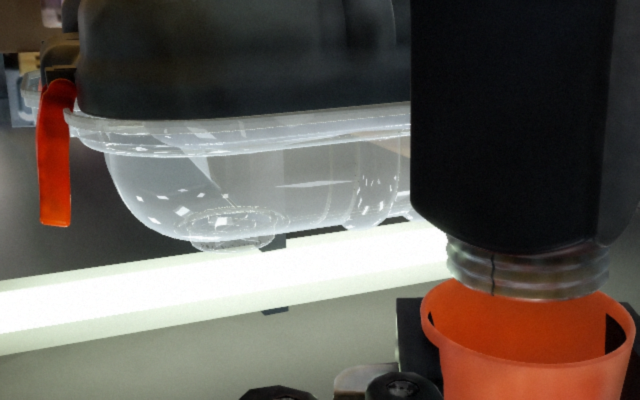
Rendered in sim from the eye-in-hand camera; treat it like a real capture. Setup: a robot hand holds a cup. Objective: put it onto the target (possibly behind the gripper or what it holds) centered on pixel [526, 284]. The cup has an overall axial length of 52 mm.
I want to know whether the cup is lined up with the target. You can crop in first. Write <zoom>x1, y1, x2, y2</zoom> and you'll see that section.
<zoom>270, 30, 640, 400</zoom>
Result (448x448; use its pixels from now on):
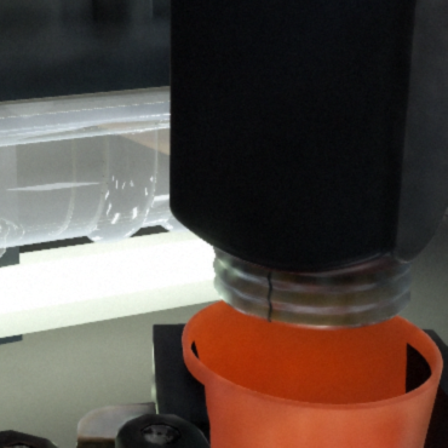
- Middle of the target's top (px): (310, 308)
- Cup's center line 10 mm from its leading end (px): (305, 394)
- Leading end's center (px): (308, 339)
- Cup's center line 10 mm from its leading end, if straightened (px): (305, 395)

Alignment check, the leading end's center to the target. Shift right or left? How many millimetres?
0.0 mm
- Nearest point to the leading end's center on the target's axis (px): (309, 331)
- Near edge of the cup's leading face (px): (305, 402)
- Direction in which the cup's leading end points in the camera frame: [-0.03, -0.95, -0.30]
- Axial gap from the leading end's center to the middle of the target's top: 4.0 mm
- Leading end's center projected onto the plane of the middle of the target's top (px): (309, 315)
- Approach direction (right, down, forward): [-0.03, -0.96, -0.27]

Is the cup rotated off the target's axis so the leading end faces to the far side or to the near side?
Near side

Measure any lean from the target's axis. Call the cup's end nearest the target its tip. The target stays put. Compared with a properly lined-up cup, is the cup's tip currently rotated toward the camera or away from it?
The tip is rotated 2.1° toward the camera.

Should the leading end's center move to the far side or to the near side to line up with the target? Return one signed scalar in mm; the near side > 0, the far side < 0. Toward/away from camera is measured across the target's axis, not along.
-3.1
